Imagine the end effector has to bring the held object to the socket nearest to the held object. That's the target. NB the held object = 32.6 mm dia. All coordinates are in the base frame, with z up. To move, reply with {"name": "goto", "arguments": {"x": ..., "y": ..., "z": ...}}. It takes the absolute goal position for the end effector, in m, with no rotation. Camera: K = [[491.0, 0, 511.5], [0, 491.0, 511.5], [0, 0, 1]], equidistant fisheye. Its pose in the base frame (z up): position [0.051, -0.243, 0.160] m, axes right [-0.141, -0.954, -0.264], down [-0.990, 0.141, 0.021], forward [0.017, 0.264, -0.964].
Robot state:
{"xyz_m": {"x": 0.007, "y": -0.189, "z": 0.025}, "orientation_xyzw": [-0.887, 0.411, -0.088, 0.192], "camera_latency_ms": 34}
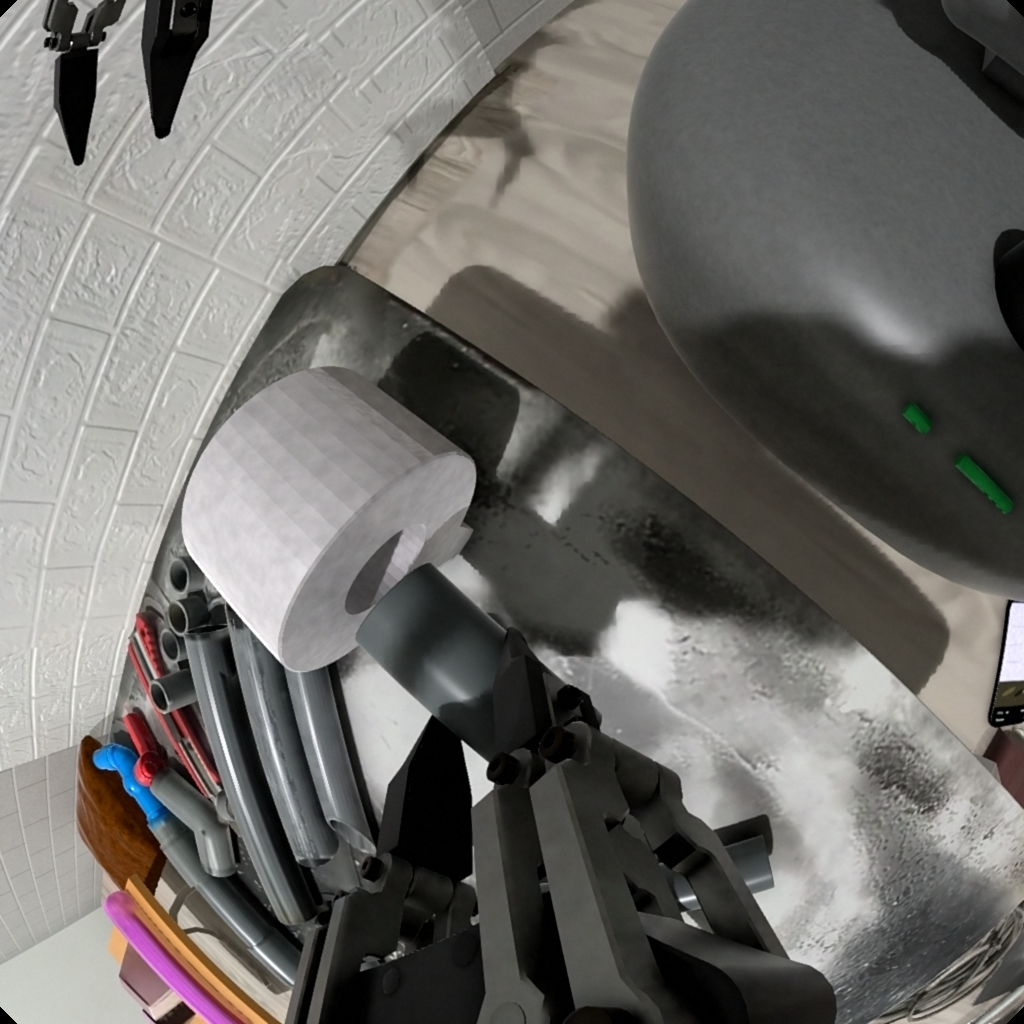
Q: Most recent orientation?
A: [-0.887, 0.411, -0.088, 0.192]

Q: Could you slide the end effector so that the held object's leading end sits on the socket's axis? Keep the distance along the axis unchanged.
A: {"name": "goto", "arguments": {"x": 0.011, "y": -0.193, "z": 0.023}}
